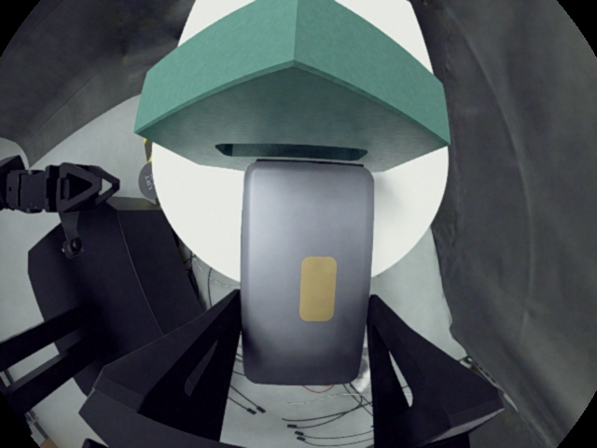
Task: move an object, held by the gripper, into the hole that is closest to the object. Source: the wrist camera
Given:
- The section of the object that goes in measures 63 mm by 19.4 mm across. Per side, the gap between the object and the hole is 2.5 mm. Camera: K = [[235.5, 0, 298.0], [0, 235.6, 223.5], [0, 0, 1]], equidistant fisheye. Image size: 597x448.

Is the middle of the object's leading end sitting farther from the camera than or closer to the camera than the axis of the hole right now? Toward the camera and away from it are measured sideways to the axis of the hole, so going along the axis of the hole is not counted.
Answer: farther

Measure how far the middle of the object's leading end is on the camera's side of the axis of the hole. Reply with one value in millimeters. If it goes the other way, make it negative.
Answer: -10.1

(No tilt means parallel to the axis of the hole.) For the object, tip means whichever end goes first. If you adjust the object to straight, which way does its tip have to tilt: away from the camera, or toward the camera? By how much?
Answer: Toward the camera, 4 degrees

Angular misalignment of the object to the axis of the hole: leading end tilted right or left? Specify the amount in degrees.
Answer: 0°

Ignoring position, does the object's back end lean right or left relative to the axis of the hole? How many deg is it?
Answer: 0°

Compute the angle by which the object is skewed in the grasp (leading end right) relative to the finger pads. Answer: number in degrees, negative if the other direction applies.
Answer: 0

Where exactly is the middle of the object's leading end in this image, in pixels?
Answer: (309, 164)

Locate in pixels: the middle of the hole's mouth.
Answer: (291, 151)

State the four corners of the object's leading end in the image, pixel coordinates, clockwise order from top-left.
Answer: (254, 158), (366, 164), (357, 171), (258, 166)

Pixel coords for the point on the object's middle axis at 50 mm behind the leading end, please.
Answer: (306, 265)

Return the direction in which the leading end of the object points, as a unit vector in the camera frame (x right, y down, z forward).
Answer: [0.04, -1.00, 0.01]

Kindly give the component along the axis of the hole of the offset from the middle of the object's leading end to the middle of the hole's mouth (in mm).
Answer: 3.5 mm

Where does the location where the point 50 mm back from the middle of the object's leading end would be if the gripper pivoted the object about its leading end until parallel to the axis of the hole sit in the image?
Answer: (306, 263)

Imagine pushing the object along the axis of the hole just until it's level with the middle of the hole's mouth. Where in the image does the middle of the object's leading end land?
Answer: (310, 157)
